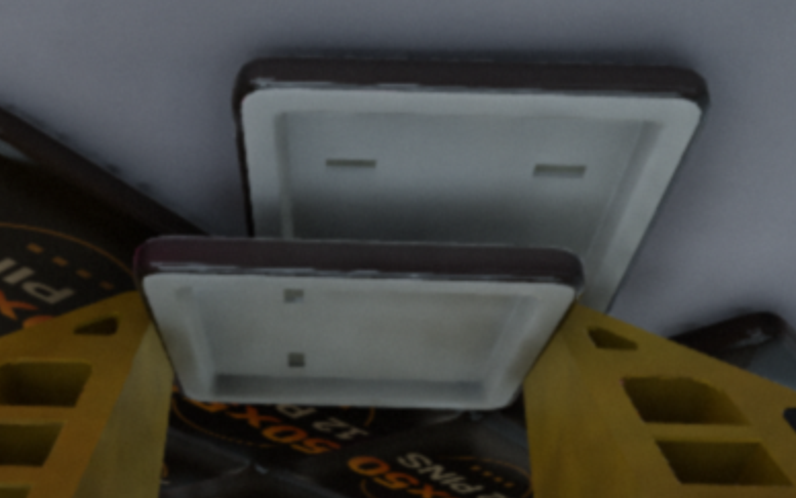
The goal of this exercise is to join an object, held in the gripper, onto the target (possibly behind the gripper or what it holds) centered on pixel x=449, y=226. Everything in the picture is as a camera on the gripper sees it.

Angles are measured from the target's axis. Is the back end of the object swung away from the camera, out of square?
Yes
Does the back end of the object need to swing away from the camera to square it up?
No
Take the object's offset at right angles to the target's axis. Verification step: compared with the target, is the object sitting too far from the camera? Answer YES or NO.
YES
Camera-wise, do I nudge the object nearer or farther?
nearer
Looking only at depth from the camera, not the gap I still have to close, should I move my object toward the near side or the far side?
Toward the near side.
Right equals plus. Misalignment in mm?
-12.3 mm
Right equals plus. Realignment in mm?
12.3 mm
